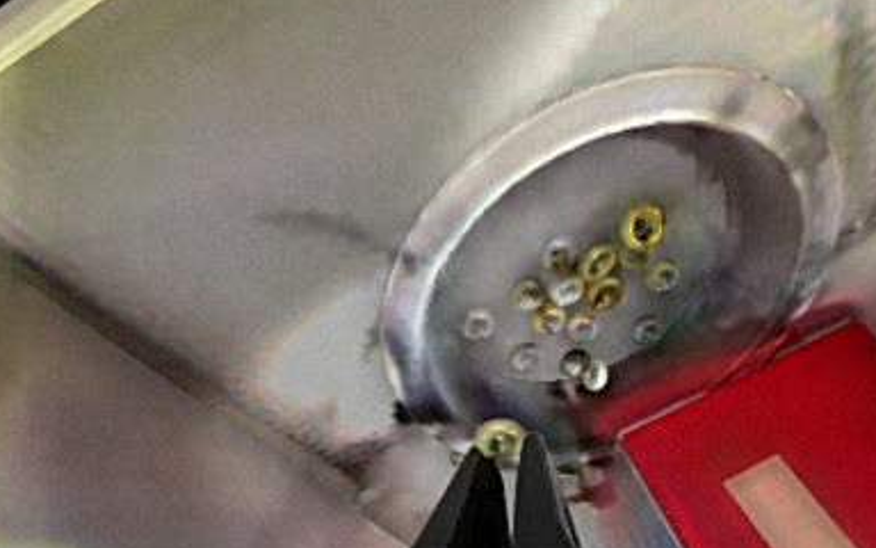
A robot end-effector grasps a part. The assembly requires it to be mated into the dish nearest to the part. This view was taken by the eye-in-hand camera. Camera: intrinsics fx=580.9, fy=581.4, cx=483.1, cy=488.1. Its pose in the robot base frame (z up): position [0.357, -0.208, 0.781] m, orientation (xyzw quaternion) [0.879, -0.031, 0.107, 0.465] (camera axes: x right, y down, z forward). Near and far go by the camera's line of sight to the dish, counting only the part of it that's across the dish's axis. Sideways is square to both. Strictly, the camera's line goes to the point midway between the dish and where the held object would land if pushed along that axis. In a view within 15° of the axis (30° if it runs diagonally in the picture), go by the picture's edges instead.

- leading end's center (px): (501, 433)
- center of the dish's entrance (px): (610, 329)
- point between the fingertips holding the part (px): (512, 453)
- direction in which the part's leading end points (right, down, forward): [0.01, -0.82, 0.57]
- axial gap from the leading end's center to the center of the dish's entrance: 26.3 mm
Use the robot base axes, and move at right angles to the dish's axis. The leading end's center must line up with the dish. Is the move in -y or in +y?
+y
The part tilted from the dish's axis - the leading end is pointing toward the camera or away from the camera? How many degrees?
away, 5.4 degrees
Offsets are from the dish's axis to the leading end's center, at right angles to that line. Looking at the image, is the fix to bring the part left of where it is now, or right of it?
The fix is to bring it right.
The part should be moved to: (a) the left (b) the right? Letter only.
b
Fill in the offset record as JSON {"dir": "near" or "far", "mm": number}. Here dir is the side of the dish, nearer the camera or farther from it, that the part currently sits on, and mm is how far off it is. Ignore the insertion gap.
{"dir": "near", "mm": 12.4}
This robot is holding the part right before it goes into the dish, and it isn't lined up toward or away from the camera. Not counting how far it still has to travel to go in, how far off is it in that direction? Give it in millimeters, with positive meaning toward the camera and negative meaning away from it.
+12.4 mm
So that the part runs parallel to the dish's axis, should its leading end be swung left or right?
left
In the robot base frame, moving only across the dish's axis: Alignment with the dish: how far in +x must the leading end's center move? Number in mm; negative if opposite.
34.0
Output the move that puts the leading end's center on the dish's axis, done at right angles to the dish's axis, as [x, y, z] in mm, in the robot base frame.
[34.0, 1.5, 0.0]
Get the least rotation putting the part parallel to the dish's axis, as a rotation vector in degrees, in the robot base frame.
[0, 13, 0]
